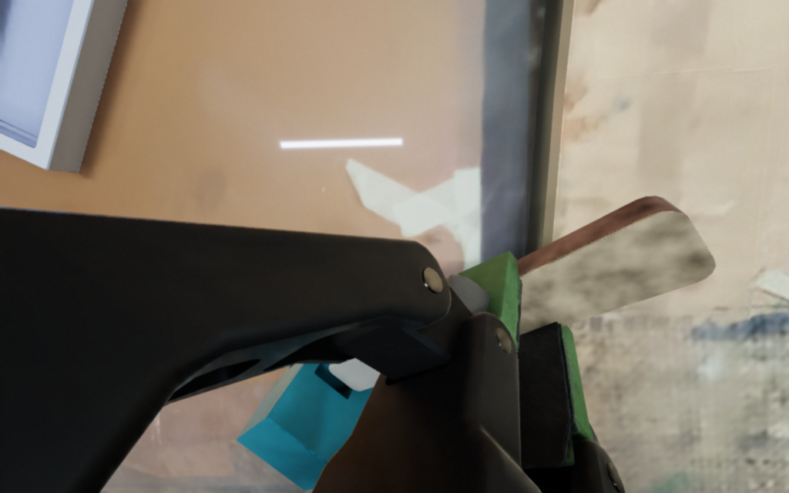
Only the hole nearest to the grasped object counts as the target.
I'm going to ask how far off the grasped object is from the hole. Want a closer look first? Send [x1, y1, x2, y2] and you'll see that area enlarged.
[290, 340, 390, 440]
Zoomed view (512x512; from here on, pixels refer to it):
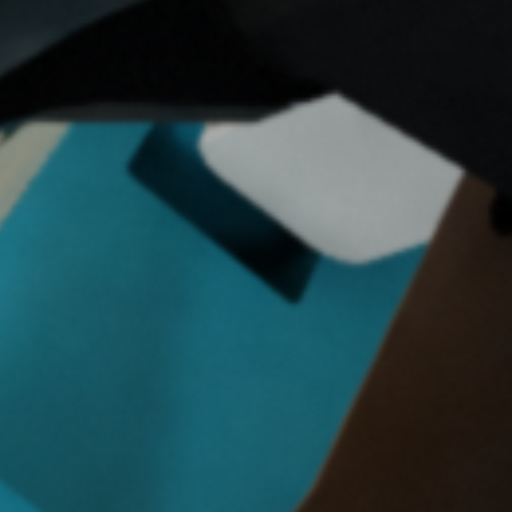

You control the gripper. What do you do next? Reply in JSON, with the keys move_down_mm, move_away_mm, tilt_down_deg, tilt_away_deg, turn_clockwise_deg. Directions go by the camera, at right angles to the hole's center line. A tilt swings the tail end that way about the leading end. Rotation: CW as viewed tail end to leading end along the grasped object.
{"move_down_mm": -0.5, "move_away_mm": 0.0, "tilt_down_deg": -7, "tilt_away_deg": -1, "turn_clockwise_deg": 5}

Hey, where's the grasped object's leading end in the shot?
[278, 176]

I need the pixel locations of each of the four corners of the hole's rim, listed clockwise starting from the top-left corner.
[167, 101], [331, 233], [296, 308], [123, 170]

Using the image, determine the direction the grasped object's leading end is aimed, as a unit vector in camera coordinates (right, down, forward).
[-0.67, 0.50, 0.55]

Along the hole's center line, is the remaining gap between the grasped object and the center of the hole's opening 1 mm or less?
No

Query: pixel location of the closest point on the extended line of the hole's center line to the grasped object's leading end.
[275, 172]

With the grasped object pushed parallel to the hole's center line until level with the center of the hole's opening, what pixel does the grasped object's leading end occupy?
[233, 207]

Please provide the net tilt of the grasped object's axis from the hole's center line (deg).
6.9

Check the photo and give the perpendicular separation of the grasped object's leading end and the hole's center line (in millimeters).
0.5
